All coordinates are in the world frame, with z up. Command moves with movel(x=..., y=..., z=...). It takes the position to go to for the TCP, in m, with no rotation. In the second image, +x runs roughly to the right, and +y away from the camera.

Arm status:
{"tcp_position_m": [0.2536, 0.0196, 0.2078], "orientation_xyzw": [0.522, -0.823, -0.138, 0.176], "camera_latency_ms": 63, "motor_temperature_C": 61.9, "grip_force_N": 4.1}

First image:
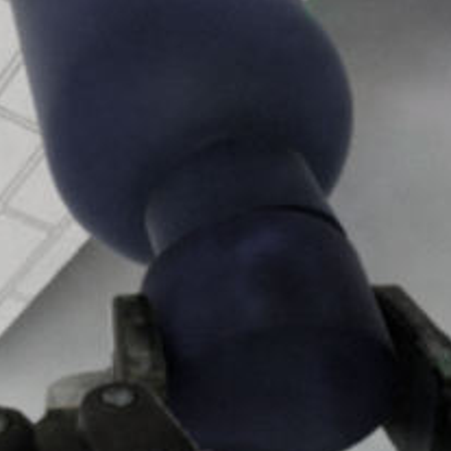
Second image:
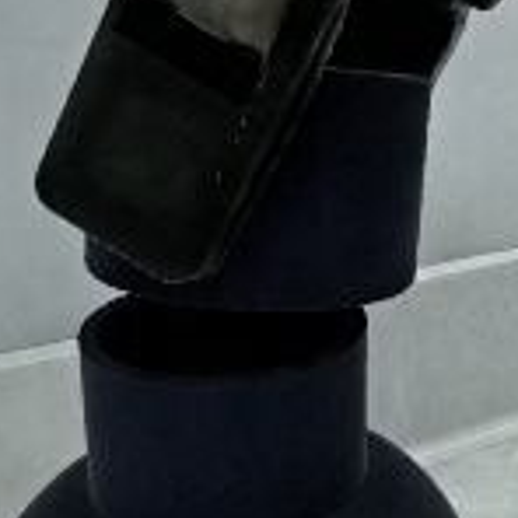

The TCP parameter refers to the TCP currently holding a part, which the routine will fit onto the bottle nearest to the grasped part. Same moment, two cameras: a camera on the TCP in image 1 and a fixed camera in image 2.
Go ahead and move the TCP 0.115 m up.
movel(x=0.2536, y=0.0196, z=0.3228)

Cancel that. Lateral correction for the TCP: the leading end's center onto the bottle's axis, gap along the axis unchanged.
movel(x=0.2500, y=0.0166, z=0.2078)
